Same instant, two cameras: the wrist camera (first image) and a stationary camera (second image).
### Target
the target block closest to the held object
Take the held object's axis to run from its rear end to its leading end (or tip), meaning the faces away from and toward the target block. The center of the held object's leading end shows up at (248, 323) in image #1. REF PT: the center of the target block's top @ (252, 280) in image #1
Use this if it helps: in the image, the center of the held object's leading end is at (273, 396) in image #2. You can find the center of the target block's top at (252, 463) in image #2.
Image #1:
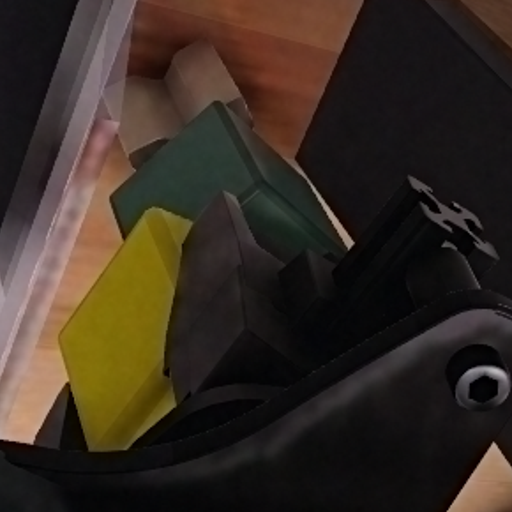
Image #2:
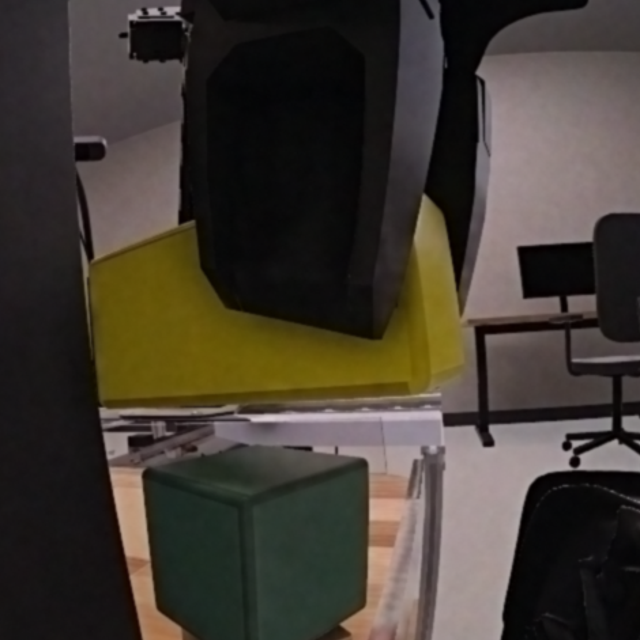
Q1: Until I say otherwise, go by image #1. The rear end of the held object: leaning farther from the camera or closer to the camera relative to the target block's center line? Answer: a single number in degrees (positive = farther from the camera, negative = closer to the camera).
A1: 1
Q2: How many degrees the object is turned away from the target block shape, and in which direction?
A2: 14° counterclockwise
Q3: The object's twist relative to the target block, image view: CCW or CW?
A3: CCW
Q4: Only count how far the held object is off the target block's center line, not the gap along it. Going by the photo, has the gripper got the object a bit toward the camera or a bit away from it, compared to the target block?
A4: A bit toward the camera, 2.0 mm.
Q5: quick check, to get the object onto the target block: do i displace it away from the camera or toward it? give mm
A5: away from the camera, 2.0 mm
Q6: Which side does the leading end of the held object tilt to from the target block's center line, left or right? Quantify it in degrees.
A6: Left, 1°
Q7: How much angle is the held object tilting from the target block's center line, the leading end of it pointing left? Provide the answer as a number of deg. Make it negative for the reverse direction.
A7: 1
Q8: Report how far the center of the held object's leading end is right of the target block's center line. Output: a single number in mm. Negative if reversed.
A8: -3.8
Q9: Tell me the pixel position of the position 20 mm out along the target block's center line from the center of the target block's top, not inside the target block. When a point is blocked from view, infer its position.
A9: (288, 354)
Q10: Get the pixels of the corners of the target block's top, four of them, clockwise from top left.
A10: (136, 291), (263, 180), (362, 268), (242, 368)
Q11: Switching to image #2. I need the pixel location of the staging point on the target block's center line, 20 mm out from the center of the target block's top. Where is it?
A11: (244, 348)
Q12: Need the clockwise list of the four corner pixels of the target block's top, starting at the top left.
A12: (137, 467), (258, 442), (372, 455), (243, 498)
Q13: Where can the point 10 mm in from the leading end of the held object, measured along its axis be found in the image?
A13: (267, 337)
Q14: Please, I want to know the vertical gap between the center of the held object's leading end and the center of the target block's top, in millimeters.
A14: 11.5 mm
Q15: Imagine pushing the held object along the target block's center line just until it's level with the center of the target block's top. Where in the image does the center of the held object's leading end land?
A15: (277, 462)
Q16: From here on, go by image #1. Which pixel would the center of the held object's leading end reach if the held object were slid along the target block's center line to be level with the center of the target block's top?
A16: (229, 281)
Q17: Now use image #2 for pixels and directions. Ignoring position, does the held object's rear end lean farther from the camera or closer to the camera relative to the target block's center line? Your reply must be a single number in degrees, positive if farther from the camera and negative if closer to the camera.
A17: 1
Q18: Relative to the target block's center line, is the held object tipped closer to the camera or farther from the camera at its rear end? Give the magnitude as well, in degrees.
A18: Farther, 1°
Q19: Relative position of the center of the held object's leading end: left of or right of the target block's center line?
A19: Right
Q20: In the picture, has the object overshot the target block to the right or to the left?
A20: It has overshot to the right.
